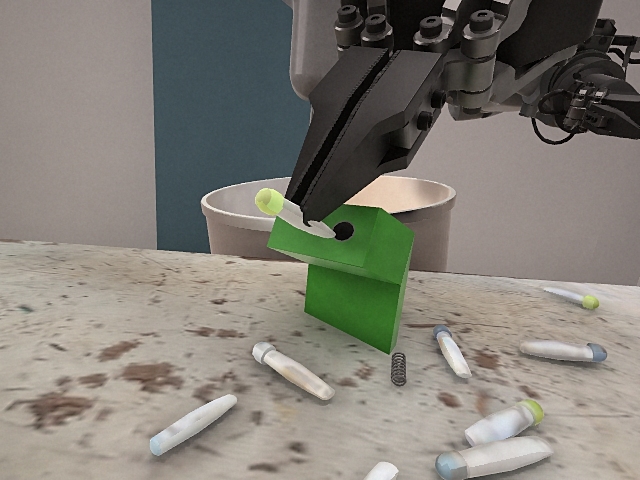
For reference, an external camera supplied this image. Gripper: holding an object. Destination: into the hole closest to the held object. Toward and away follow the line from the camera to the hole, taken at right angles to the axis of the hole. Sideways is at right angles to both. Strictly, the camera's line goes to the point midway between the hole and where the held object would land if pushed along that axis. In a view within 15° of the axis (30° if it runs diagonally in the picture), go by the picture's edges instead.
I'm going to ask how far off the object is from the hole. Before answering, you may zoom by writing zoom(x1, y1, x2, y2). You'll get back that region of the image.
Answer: zoom(250, 150, 380, 280)
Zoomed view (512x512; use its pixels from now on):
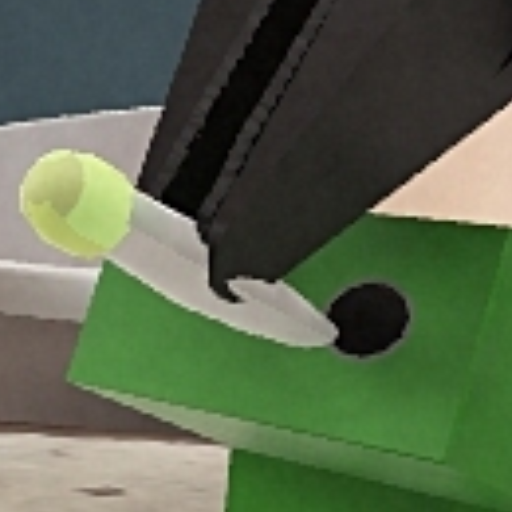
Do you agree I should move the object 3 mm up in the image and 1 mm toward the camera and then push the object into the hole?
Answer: Not yet. Tilt the object's tail end 4.6° away from the camera, pivoting on its leading end. Then make that move, and guide it straight in.
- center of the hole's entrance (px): (366, 319)
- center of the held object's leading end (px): (310, 334)
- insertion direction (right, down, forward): [0.59, 0.29, 0.75]
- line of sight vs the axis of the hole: 38.8°
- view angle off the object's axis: 35.7°
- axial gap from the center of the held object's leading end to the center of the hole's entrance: 4 mm
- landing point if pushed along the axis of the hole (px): (339, 349)
